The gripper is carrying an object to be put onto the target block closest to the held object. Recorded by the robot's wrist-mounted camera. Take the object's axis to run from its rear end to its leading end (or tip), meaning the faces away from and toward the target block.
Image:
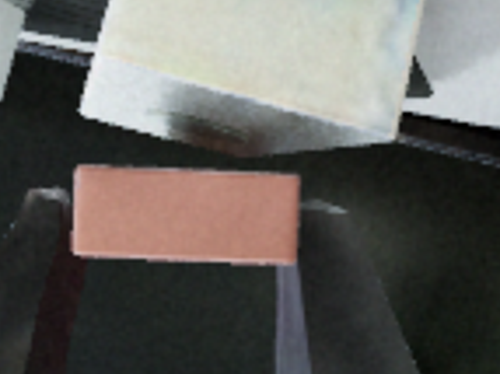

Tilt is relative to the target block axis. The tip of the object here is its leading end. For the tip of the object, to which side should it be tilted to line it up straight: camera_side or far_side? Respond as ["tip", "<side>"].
["tip", "far_side"]

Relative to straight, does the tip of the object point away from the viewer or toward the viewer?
toward

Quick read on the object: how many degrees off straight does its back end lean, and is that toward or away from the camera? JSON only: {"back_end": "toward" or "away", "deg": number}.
{"back_end": "away", "deg": 3}

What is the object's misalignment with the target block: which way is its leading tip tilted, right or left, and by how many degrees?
Left, 12 degrees

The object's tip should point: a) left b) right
b
